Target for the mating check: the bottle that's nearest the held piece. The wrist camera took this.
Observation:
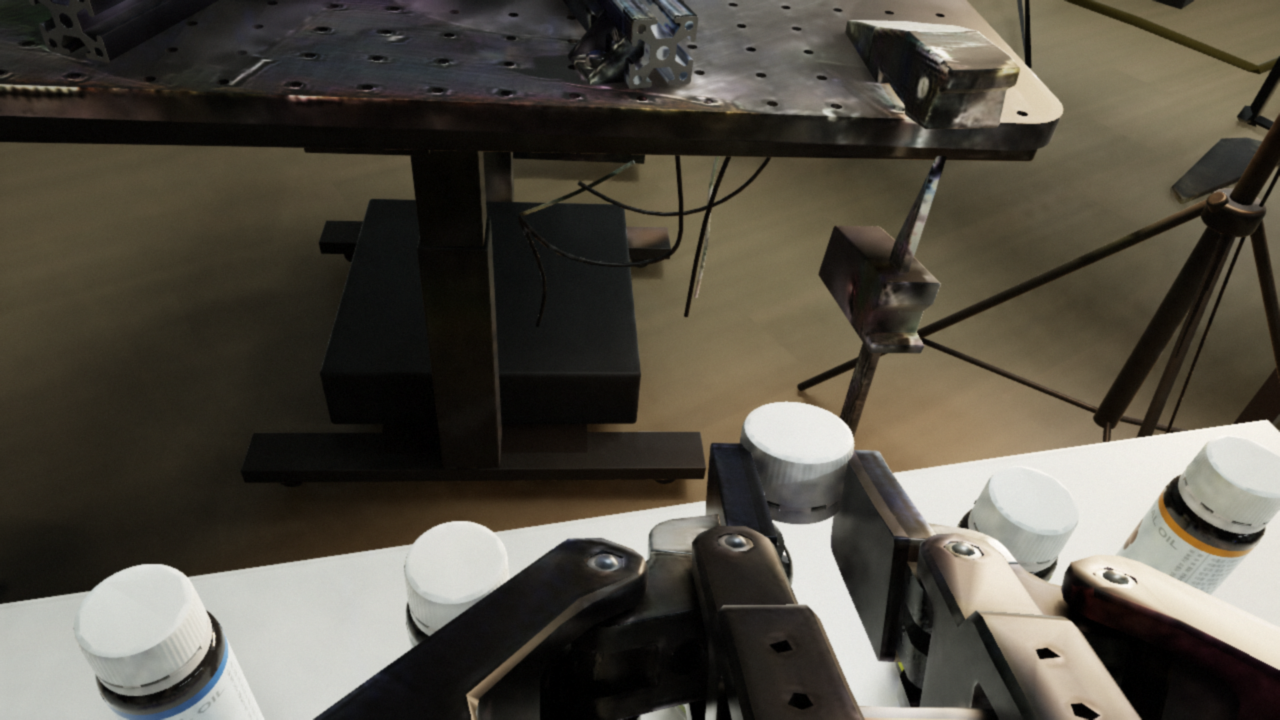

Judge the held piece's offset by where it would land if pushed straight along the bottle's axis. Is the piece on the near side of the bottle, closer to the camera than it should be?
Yes
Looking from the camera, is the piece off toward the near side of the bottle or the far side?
Near side
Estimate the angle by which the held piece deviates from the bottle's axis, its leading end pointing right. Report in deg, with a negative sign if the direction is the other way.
5
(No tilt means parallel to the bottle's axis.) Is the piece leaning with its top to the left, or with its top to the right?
Top to the left
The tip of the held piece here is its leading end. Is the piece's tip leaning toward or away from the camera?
It's leaning toward the camera.
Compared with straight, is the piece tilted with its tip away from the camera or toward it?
It's tilted with its tip toward the camera.
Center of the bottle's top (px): (749, 540)
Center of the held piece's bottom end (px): (788, 488)
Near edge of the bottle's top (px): (740, 569)
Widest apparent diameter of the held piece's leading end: 112 px
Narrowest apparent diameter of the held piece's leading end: 66 px
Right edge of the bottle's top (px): (784, 551)
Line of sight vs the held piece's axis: 53°
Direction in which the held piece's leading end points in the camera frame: [-0.05, 0.86, 0.50]
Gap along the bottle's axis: 30.6 mm
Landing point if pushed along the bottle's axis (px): (762, 578)
